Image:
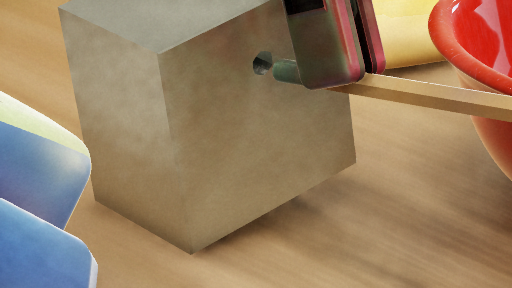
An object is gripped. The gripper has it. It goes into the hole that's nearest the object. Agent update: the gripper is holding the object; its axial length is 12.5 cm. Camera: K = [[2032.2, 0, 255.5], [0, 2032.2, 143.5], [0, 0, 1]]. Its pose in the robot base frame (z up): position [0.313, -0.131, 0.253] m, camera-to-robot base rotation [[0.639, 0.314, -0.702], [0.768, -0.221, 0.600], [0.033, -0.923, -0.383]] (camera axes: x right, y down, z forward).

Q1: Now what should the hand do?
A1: Swing the object's tail end 9.6° toward the bottom of the picture and 4.4° further from the camera, pivoting on its leading end. Shift the object 4.0 mm further from the camera. Then slide it straight in.
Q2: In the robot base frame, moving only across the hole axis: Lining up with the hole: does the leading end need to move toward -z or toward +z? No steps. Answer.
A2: -z
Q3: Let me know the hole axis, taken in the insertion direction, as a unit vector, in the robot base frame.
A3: [-1.00, 0.00, 0.00]
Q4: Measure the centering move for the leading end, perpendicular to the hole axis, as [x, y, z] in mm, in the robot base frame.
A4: [0.0, 3.4, -2.1]
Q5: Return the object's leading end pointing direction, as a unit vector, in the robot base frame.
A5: [-0.98, -0.02, -0.18]
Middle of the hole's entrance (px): (262, 63)
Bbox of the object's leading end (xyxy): [270, 58, 288, 81]
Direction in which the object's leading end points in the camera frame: [-0.65, -0.14, 0.75]
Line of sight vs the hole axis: 44.6°
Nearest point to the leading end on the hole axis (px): (288, 74)
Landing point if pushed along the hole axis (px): (254, 58)
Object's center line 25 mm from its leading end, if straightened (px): (337, 95)
